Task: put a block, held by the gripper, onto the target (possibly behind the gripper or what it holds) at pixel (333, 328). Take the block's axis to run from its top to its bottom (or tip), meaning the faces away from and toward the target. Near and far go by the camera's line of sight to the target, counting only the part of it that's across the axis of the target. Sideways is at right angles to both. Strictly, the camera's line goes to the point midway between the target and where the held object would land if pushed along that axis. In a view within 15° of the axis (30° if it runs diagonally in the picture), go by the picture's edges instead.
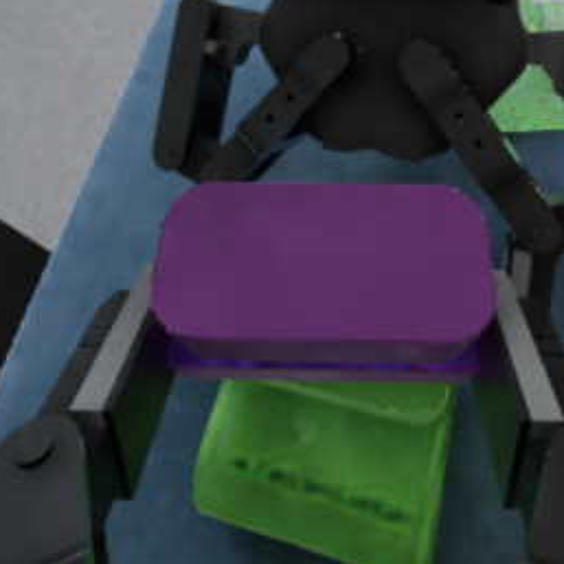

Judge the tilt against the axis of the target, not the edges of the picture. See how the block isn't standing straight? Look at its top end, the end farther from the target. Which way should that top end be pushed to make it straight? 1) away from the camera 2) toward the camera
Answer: 1

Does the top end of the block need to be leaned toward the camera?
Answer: No

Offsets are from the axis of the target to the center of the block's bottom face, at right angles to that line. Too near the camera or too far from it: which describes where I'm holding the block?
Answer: Too far from it.

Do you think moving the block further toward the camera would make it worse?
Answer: No
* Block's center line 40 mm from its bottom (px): (322, 259)
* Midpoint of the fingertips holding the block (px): (325, 303)
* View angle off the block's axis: 13°

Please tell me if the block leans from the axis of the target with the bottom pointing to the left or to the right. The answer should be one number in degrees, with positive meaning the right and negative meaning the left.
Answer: -5

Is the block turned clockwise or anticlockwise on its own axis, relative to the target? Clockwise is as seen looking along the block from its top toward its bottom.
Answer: Anticlockwise
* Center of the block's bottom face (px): (326, 309)
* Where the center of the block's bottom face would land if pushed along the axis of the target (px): (331, 317)
